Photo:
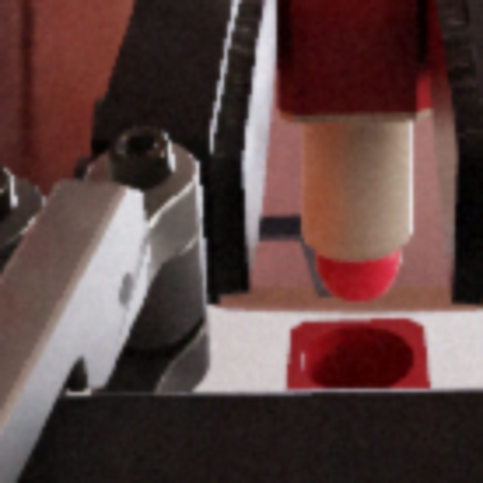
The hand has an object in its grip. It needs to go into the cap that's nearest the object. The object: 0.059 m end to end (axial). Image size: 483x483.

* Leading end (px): (358, 294)
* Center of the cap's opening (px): (357, 358)
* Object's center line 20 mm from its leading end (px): (356, 160)
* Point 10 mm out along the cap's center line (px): (357, 295)
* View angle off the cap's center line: 57 deg
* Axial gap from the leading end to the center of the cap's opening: 12.7 mm
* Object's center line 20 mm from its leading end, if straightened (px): (357, 162)
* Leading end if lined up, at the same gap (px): (357, 278)
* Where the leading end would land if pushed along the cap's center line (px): (358, 376)

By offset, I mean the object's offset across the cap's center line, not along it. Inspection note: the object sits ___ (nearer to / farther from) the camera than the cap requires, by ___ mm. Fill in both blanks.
Nearer to, 4.4 mm

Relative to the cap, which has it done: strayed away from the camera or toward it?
toward
